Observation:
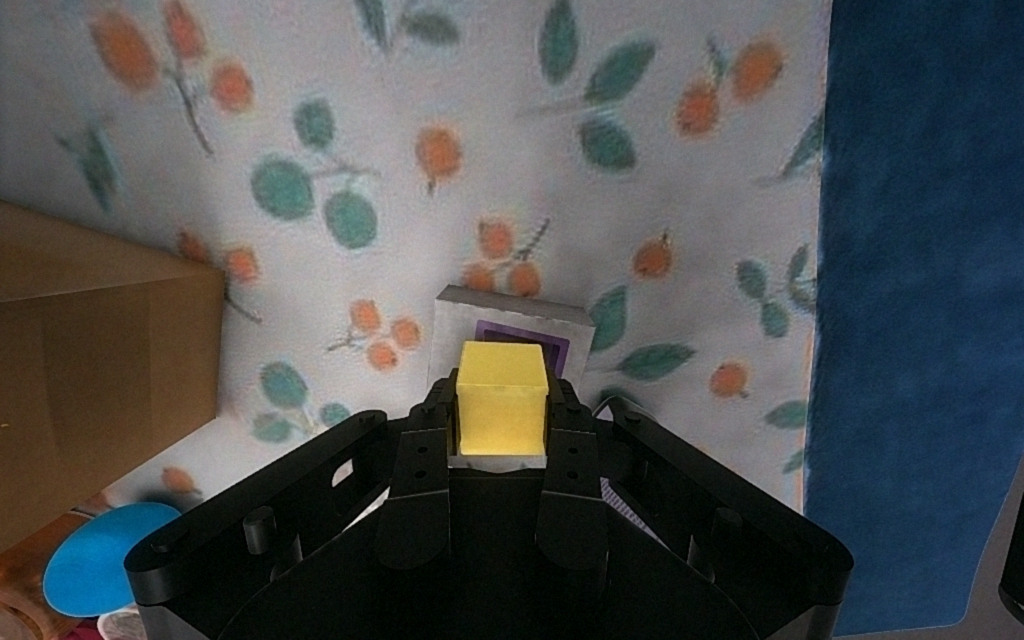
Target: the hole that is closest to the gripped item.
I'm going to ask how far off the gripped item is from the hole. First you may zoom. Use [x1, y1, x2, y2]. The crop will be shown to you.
[390, 260, 620, 490]
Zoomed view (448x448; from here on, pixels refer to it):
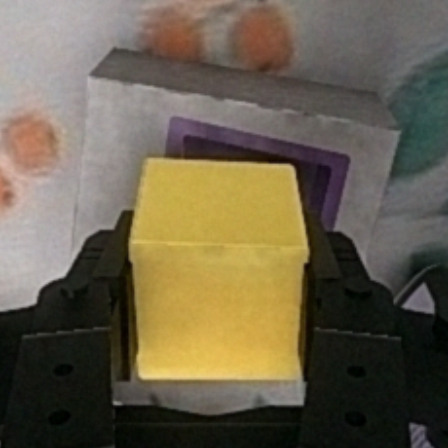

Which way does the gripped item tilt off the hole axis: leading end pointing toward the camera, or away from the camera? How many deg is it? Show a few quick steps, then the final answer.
Leading end at [221, 223]
30 mm back along its center line: [218, 304]
If it were straight, that would be at [215, 291]
The difference has a component of 13.0 px away from the camera
At about 4.11 px/mm, that's 13.0 / 4.11 = 3.2 mm
Its back end leans asin(3.2 / 30) = 6° that way, so its leading end points toward the camera
Final answer: toward, 6°

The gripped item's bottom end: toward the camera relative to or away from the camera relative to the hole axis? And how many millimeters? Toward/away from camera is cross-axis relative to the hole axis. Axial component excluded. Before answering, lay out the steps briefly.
Leading end at [221, 223], hole at [245, 218]
Gap along the axis ≈ 12.6 mm
Pushed straight in, it lands at [222, 200]
Its miss has a component of 16.2 px toward the camera
Scale that way ≈ 3.31 px/mm
Offset = 16.2 / 3.31 = 4.9 mm
Final answer: toward, 4.9 mm

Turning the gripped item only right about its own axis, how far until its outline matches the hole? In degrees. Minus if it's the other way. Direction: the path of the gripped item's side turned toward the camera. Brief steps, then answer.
Across its leading end, its midline runs from [149, 223] to [292, 222]
Matched to the hole, that would run from [149, 212] to [291, 232]
So it's rolled about 10° left
Final answer: +10

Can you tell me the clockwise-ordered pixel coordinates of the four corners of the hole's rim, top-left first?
[184, 135], [334, 160], [302, 294], [162, 272]

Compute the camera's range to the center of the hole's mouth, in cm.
17.7 cm
